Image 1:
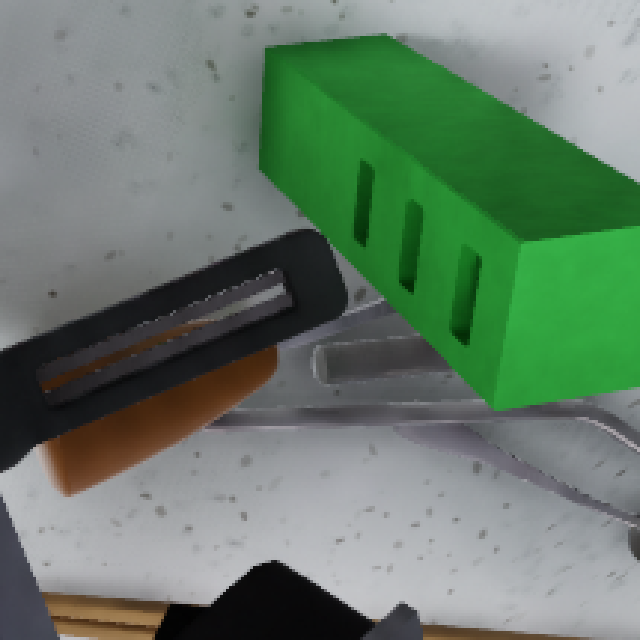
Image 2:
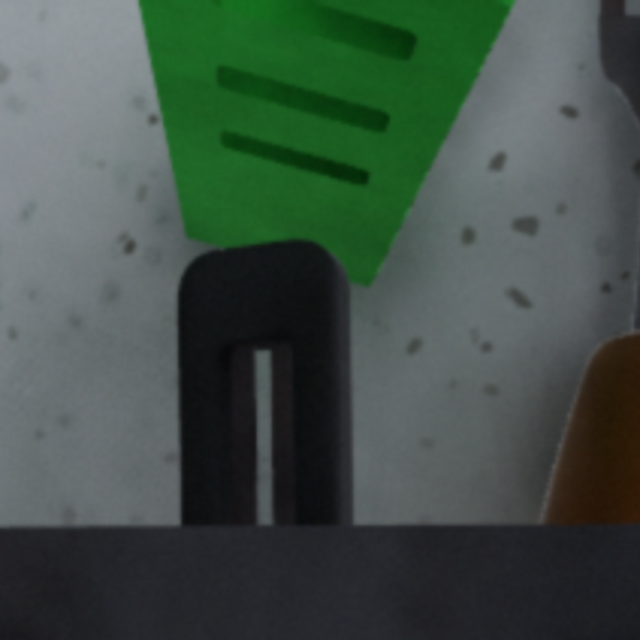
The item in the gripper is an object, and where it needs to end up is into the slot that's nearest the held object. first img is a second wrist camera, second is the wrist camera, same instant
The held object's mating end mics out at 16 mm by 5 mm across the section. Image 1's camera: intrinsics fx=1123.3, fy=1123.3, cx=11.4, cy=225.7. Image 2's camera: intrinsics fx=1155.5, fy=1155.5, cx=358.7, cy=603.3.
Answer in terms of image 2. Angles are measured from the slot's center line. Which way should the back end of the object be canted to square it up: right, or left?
It should be canted left.
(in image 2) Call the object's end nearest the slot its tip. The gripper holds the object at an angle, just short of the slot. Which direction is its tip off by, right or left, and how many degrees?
Left, 14.1 degrees
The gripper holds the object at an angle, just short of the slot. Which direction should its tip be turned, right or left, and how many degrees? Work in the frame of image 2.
Right, 14.1 degrees
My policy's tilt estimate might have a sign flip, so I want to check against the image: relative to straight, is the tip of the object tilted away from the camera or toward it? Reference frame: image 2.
The tip is tilted away from the camera.
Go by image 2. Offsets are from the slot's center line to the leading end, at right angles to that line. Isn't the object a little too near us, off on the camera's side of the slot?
Yes
